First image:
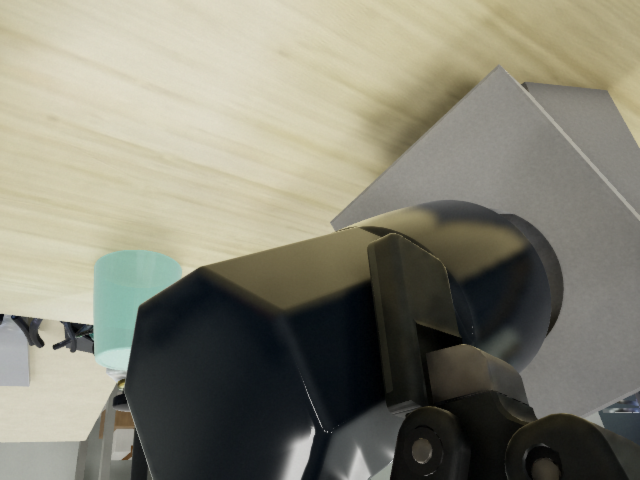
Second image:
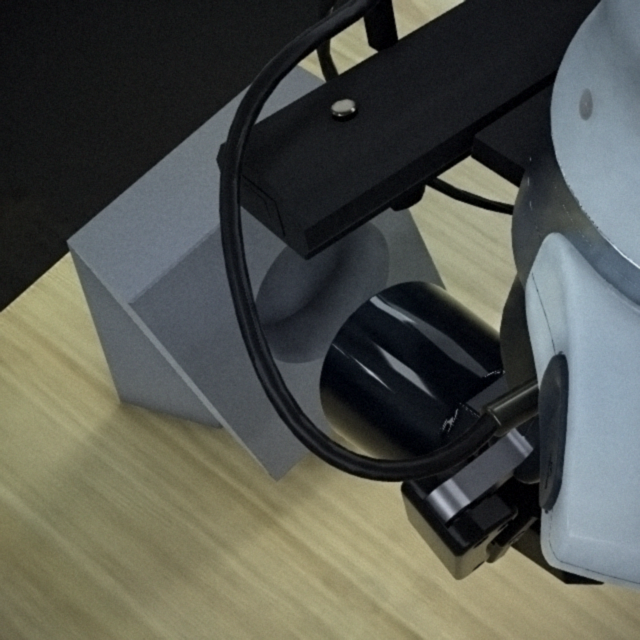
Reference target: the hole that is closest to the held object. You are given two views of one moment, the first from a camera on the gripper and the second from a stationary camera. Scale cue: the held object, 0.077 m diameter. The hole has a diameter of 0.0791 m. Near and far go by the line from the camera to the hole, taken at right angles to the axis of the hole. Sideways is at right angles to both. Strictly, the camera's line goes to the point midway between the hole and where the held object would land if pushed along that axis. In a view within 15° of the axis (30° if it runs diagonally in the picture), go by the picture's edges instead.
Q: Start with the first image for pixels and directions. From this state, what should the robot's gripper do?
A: Swing the held object's back end 7° up in the image and 2° away from the camera, pivoting on its leading end. Shift the held object 3.4 mm up in the image and 9.7 mm away from the camera. Then slide it straight in.
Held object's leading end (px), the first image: (448,295)
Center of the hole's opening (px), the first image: (480,284)
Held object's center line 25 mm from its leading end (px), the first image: (424,307)
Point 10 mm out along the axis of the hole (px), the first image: (473,285)
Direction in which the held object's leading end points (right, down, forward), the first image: [0.56, -0.07, 0.83]
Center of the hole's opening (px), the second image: (323,291)
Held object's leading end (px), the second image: (392,362)
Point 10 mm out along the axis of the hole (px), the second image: (336,301)
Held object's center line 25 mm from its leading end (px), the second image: (428,388)
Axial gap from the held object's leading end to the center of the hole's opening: 64.5 mm
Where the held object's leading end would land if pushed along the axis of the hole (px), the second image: (307,292)
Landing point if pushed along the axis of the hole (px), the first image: (500,289)
